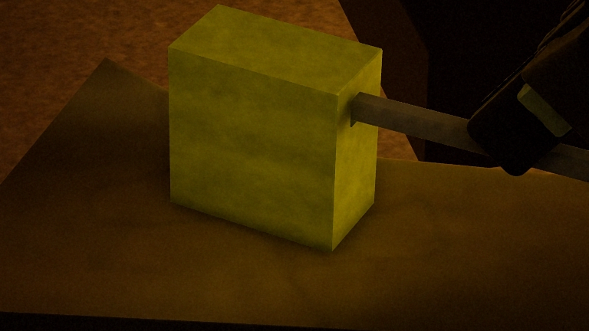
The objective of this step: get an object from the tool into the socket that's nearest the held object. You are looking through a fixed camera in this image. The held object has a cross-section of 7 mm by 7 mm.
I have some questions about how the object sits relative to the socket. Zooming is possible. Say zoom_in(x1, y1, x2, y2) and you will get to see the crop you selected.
zoom_in(340, 30, 480, 170)
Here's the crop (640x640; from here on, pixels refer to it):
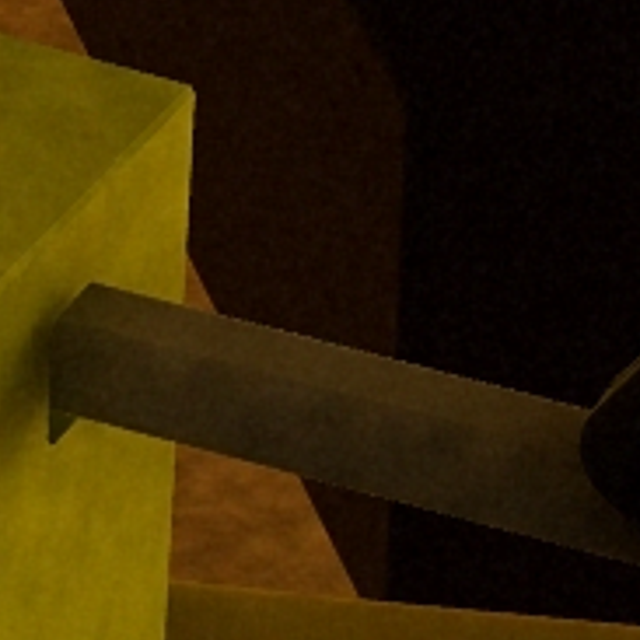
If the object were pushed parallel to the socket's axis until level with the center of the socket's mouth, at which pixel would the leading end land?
(53, 340)
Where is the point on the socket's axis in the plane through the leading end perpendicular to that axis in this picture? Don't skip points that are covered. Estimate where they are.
(94, 381)
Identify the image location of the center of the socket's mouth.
(74, 376)
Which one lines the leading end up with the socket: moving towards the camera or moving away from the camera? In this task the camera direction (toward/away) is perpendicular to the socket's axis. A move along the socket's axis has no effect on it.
Away
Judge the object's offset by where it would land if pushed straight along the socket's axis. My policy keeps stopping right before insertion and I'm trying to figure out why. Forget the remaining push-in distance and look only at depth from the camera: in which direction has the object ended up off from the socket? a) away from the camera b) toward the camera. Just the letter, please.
b
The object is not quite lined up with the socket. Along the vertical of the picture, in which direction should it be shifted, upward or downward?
Downward
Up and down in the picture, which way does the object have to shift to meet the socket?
Down
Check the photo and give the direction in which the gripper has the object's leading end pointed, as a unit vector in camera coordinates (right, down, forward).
[-0.89, -0.25, 0.38]
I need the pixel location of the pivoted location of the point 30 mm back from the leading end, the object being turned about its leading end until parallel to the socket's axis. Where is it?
(493, 467)
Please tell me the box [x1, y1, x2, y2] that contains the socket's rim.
[46, 299, 102, 452]
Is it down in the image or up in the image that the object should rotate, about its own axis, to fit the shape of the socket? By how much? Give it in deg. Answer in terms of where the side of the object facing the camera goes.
Up, 1.6°
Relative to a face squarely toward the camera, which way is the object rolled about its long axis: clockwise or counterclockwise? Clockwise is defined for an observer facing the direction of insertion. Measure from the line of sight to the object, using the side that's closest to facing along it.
Counterclockwise
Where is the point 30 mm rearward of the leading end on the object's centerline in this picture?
(495, 456)
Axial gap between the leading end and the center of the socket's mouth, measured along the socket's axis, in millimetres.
1.5 mm
